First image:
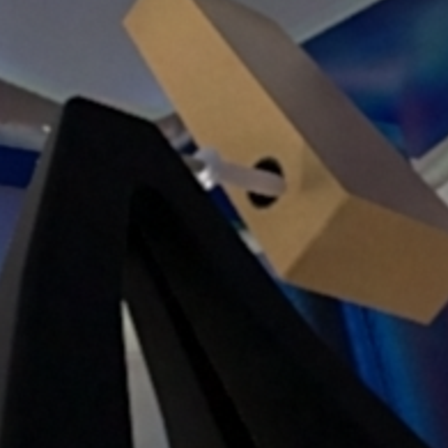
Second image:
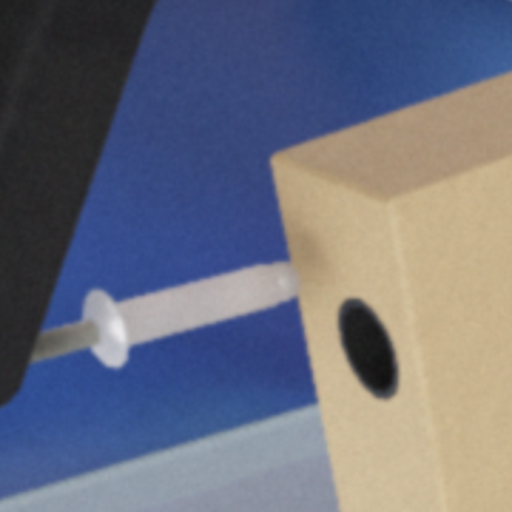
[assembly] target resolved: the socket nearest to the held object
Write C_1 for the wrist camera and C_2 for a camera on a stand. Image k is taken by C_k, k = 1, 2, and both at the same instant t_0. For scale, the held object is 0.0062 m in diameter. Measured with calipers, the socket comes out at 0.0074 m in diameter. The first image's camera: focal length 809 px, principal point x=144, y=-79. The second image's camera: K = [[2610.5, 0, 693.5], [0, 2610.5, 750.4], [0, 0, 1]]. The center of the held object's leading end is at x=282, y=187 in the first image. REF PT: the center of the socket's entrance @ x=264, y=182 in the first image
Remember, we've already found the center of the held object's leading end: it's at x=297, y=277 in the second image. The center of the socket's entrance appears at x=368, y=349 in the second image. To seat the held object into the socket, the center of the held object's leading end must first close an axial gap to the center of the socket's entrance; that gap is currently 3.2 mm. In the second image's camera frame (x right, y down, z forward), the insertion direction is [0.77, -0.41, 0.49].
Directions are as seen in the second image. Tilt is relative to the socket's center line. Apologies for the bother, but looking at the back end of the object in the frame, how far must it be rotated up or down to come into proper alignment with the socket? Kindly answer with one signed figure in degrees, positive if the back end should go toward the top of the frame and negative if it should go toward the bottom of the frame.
-5°
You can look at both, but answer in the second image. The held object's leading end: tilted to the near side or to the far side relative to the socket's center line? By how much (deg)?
4 deg to the far side
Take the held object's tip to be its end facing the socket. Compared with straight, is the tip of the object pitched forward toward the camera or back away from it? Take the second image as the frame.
The tip is pitched back away from the camera.
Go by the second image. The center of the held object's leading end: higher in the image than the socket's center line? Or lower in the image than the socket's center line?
higher
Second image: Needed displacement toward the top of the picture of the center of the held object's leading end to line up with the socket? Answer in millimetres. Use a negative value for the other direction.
-7.3
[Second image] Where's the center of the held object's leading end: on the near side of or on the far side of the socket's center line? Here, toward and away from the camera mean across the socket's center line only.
far side
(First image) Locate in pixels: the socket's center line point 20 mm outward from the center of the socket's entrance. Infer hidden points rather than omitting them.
x=176, y=149
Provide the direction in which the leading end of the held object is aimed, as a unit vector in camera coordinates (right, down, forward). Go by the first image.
[0.74, 0.35, 0.57]
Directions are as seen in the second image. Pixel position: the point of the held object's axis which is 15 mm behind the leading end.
x=133, y=321
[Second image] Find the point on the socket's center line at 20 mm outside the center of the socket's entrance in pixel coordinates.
x=154, y=433
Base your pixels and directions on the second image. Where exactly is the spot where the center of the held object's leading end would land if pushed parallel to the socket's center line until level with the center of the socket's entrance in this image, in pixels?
x=330, y=264
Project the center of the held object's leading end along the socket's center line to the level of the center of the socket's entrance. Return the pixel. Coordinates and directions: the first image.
x=296, y=192
